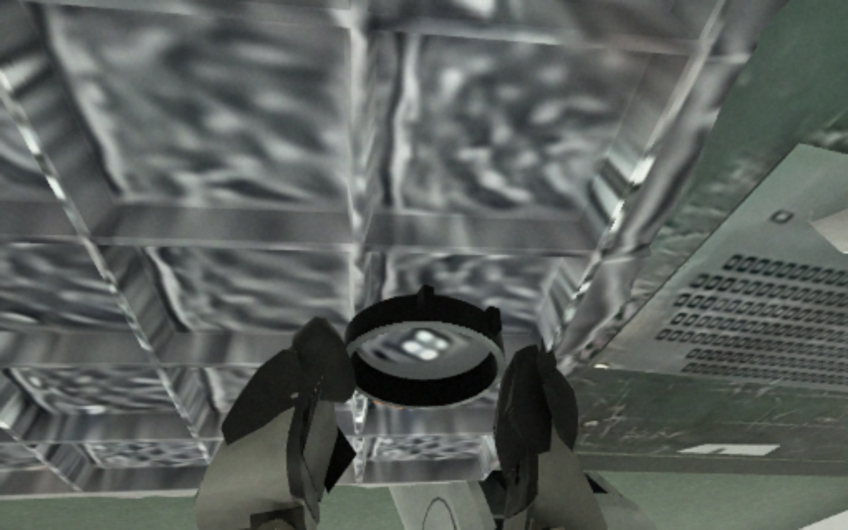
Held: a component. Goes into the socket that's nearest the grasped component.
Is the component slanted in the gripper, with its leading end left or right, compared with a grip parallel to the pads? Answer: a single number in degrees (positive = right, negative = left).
1

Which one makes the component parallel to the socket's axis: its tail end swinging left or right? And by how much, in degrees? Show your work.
Leading end at (423, 336)
10 mm back along its center line: (423, 365)
If it were straight, that would be at (425, 365)
The difference has a component of 2.5 px left
At about 3.48 px/mm, that's 2.5 / 3.48 = 0.7 mm
Its tail end leans asin(0.7 / 10) = 4° that way, so its leading end points right
=> right, 4°

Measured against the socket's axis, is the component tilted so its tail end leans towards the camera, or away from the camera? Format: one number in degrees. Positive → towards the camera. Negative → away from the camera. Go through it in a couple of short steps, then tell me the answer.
If it were straight, the component would be seen about 54° from end-on
It's seen about 55° from end-on
Its tail end leans 55 - 54 = 1° away from the camera, so its leading end points towards the camera
=> -1

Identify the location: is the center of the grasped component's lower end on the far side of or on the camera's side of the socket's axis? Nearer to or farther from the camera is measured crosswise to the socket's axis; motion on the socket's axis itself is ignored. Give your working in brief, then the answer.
Leading end at (423, 336), socket at (465, 315)
Gap along the axis ≈ 10.8 mm
Pushed straight in, it lands at (421, 309)
Its miss has a component of 11.4 px towards the camera
Scale that way ≈ 1.94 px/mm
Offset = 11.4 / 1.94 = 5.9 mm
=> camera's side
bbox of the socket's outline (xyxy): [362, 251, 591, 362]
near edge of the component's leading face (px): (414, 289)
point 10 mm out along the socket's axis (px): (469, 340)
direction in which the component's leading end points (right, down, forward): [0.01, -0.72, 0.69]
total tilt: 4°
